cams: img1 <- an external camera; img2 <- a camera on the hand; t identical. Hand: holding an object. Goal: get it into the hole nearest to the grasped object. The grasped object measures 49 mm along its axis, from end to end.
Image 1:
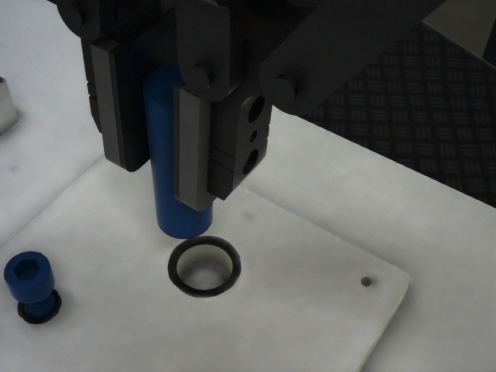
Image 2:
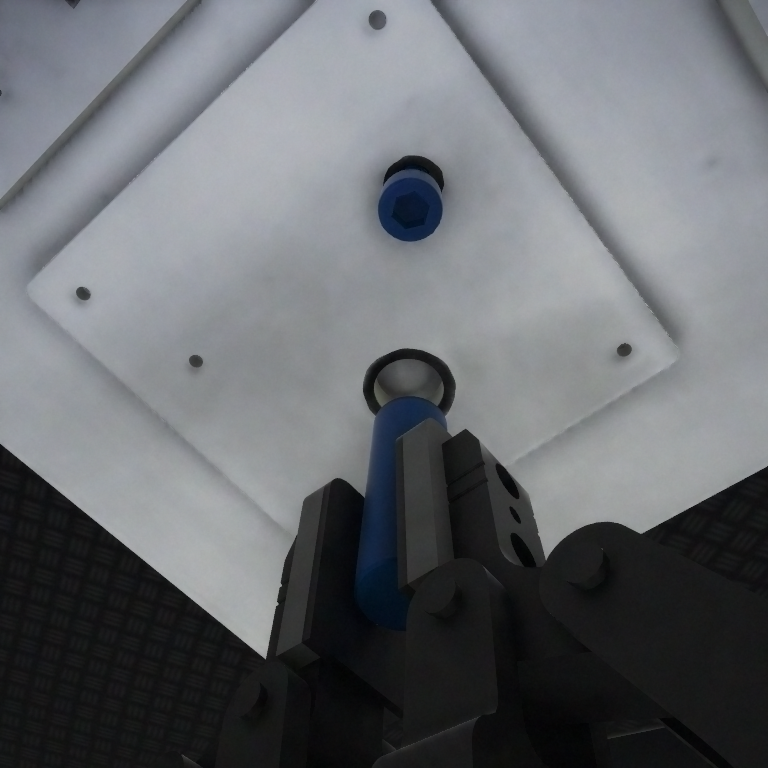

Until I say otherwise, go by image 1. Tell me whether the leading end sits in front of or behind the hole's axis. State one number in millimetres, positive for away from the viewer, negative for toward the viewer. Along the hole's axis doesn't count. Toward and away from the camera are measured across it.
-0.3
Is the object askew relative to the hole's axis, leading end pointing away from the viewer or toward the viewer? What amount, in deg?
0.0°
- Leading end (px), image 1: x=184, y=217
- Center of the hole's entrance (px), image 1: x=204, y=265
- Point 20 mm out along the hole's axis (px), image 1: x=203, y=226
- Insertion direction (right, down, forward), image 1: [-0.03, 0.65, 0.76]
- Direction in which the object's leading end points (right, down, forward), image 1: [-0.03, 0.65, 0.76]
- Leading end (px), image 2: x=410, y=426
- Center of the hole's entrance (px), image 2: x=408, y=390
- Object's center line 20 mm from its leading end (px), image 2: x=408, y=483
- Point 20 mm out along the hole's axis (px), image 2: x=406, y=434
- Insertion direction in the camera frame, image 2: [0.05, -0.48, 0.88]
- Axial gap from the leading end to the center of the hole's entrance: 24.9 mm
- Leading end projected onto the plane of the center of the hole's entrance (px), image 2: x=412, y=372
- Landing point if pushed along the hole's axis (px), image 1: x=188, y=267
